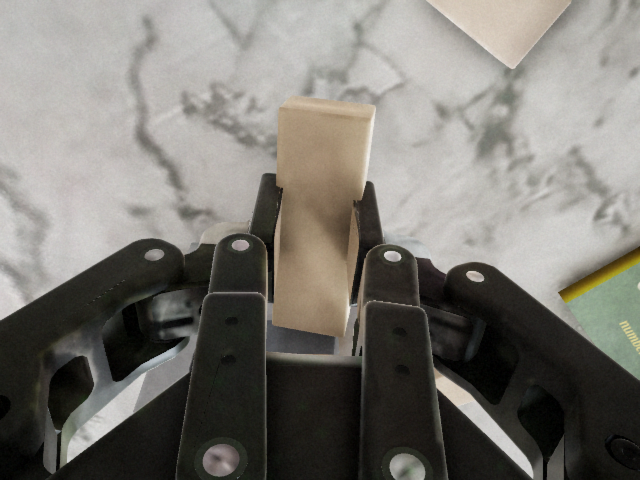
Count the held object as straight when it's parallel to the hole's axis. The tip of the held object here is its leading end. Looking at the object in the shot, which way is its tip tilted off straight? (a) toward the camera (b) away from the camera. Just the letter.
a

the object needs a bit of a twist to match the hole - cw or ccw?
ccw

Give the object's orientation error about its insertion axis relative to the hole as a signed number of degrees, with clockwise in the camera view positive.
13°

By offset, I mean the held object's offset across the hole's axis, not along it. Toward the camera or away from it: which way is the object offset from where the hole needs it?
Away

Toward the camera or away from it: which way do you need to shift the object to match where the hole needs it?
Toward

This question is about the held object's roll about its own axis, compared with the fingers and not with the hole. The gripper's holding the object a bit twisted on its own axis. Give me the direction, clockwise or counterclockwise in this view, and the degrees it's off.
Clockwise, 10°

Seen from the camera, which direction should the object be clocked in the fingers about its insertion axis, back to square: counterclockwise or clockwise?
counterclockwise

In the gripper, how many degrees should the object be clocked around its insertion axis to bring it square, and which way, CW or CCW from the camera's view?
10° CCW

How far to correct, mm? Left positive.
3.8 mm
